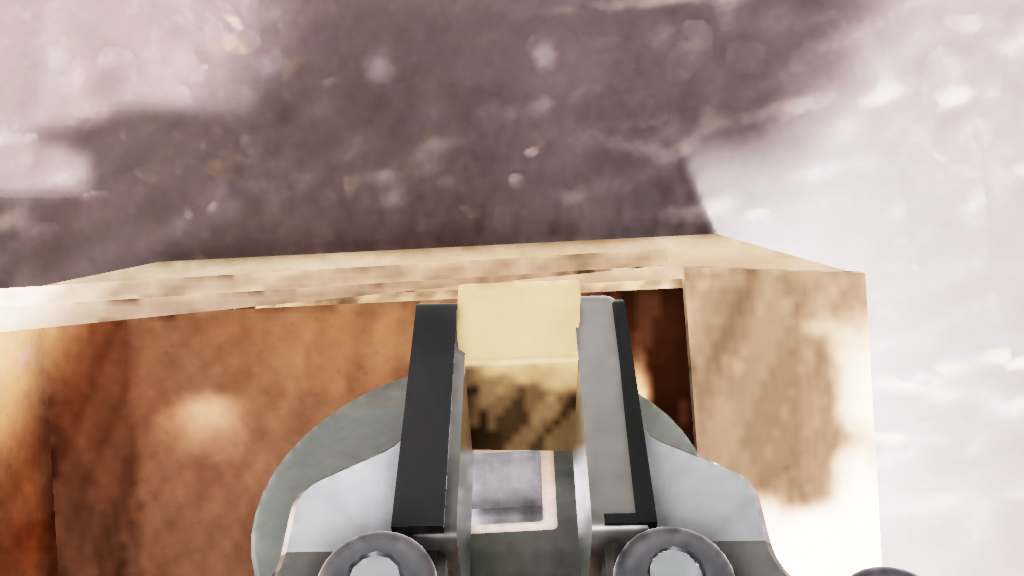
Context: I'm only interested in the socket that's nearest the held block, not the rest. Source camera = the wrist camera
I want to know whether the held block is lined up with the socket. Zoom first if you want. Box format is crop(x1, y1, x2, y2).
crop(380, 226, 730, 576)
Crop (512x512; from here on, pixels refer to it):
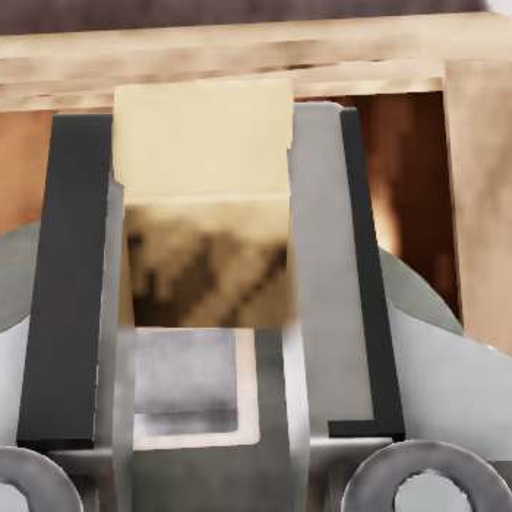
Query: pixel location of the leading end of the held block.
(209, 268)
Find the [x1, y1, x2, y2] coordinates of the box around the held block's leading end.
[117, 210, 301, 331]
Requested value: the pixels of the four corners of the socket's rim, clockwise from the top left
(64, 337), (235, 327), (238, 432), (49, 442)
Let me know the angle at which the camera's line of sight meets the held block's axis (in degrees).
37
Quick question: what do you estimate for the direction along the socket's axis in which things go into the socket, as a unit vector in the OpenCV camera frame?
[0.08, 0.87, 0.49]
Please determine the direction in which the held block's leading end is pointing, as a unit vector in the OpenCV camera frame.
[-0.01, 0.71, 0.71]
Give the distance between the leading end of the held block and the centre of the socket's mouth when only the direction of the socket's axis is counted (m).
0.0142
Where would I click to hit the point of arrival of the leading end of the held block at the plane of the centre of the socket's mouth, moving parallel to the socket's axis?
(218, 375)
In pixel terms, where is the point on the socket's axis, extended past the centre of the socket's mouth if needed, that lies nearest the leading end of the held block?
(132, 276)
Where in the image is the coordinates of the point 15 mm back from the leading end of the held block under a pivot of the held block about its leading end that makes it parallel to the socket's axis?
(197, 142)
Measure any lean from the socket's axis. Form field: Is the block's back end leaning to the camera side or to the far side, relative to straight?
The back end leans 16° to the camera side.
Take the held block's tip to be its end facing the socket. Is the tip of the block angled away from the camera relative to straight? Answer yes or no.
yes
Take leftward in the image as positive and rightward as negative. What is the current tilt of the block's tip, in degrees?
4°
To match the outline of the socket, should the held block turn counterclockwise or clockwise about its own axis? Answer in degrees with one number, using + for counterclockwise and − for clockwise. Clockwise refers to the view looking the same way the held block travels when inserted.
0
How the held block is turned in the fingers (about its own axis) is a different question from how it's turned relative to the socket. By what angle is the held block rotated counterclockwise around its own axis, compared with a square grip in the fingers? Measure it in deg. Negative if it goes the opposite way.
-1
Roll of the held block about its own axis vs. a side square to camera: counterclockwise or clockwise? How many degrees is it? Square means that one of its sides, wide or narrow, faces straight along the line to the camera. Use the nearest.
2° counterclockwise
